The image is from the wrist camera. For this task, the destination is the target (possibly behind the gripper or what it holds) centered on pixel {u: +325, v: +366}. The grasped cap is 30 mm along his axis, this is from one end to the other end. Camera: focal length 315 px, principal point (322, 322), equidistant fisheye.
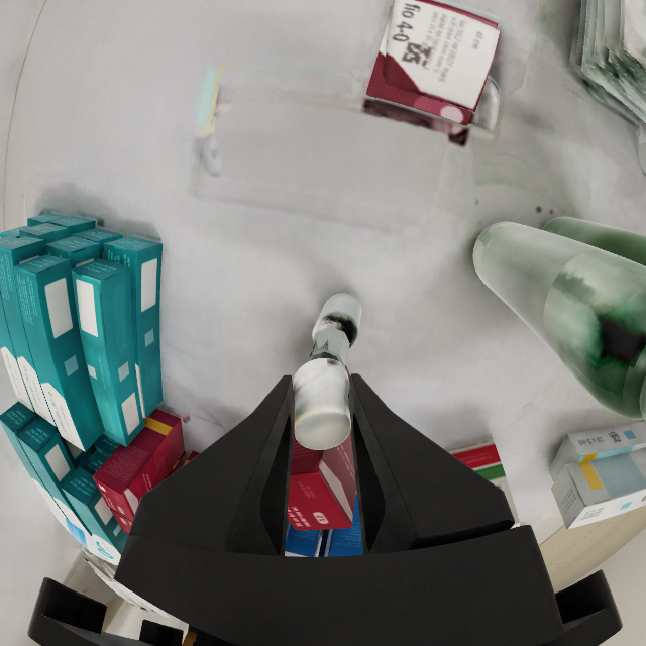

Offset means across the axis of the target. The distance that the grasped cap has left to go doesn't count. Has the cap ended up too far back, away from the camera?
No
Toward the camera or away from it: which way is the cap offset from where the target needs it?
Toward
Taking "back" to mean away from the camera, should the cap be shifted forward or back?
back
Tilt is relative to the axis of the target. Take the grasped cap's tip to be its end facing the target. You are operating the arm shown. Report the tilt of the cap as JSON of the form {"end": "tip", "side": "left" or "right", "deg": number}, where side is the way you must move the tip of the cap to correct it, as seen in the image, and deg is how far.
{"end": "tip", "side": "right", "deg": 11}
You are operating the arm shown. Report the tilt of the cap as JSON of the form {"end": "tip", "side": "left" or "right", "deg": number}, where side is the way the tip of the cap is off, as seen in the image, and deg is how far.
{"end": "tip", "side": "left", "deg": 11}
